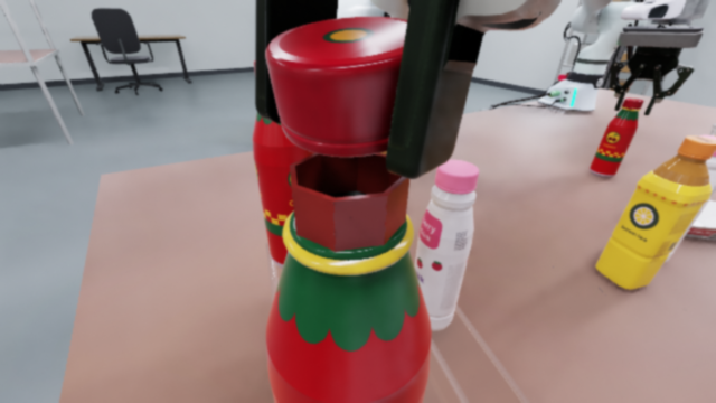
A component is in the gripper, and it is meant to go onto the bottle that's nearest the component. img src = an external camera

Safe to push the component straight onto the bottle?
Not yet. Tilt the component's tail end 4.7 deg right and 11.5 deg farther from the camera, pivoting on its lower end. Shift the component 1.7 mm left and 6.6 mm closer to the camera. Then slide it straight on.
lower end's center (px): (355, 118)
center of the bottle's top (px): (348, 170)
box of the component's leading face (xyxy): [283, 88, 428, 159]
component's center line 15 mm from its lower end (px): (349, 54)
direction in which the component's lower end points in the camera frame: [0.07, 0.74, 0.67]
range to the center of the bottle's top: 7.8 cm
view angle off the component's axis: 62.6 deg
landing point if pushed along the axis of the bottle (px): (354, 159)
